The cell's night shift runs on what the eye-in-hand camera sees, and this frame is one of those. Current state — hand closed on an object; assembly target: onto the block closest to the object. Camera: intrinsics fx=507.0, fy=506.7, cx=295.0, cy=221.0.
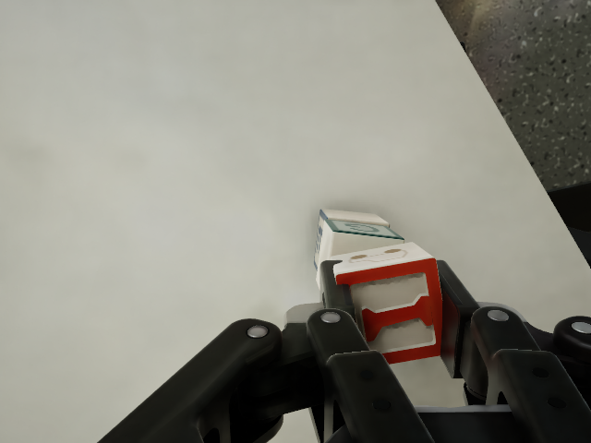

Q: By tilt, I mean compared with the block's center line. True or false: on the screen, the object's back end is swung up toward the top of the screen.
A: True
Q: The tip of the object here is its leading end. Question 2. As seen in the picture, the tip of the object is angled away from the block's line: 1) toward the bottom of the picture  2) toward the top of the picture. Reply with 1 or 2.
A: 1
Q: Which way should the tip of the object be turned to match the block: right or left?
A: Left
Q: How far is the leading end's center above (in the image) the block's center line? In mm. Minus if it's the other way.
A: +0.3
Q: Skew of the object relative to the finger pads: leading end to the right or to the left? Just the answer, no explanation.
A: Right
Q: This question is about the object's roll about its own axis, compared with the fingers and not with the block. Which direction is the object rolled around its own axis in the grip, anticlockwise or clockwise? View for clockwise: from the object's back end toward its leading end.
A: Anticlockwise
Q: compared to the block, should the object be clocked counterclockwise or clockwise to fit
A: clockwise
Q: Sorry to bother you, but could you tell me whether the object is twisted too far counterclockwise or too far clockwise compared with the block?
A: Counterclockwise
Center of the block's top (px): (364, 270)
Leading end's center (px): (378, 289)
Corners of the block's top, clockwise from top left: (332, 229), (406, 238), (394, 309), (322, 302)
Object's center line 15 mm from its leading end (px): (385, 301)
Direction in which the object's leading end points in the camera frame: [0.01, -0.12, 0.99]
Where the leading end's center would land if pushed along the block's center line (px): (363, 269)
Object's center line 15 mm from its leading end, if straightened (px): (388, 303)
